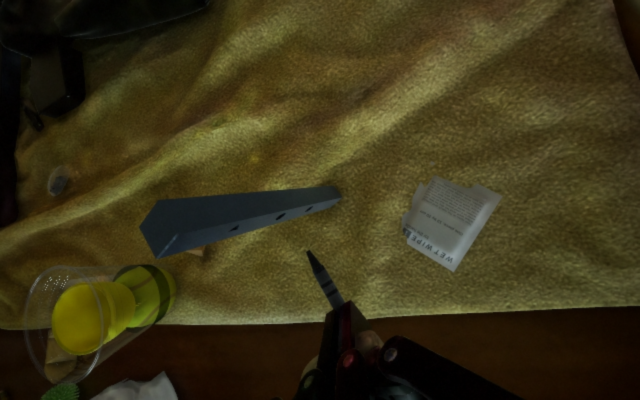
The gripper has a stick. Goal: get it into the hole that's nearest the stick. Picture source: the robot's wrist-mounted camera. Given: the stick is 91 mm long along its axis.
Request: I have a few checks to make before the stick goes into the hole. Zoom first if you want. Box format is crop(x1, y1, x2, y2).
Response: crop(240, 190, 360, 310)
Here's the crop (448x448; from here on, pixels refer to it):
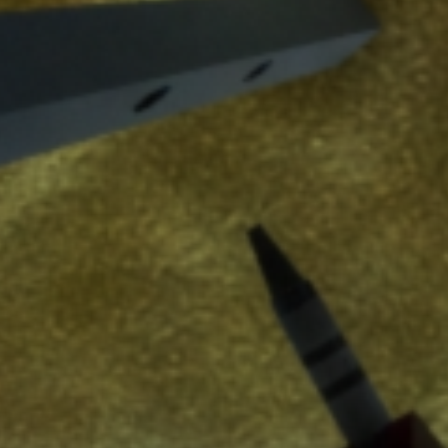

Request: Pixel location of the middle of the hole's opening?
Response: [151, 99]

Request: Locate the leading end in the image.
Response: [251, 225]

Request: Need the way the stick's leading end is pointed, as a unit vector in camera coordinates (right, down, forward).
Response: [-0.51, -0.82, 0.26]

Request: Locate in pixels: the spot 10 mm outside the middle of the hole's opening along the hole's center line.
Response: [184, 146]

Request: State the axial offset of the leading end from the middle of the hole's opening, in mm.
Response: 27.8 mm

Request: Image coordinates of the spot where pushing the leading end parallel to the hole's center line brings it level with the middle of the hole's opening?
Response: [158, 90]

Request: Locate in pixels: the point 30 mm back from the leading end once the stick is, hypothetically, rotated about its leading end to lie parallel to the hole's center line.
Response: [360, 383]

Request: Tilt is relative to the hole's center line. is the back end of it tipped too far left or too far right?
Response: left

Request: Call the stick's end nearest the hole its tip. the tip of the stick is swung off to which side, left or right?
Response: right

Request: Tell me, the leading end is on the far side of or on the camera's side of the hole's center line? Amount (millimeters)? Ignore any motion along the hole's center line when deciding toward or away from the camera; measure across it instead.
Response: Can't tell exactly from this view: probably between 4.0 mm to the camera's side and 8.0 mm to the far side. I'd look again from closer, or from another side.

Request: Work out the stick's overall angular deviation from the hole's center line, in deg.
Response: 6 degrees
